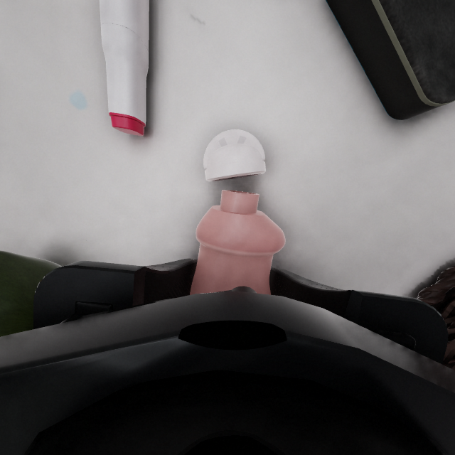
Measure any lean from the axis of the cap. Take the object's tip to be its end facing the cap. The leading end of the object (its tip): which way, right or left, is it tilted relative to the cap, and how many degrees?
Right, 14°

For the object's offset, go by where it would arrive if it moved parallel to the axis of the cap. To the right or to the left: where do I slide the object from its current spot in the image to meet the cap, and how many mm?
To the left, 1.6 mm
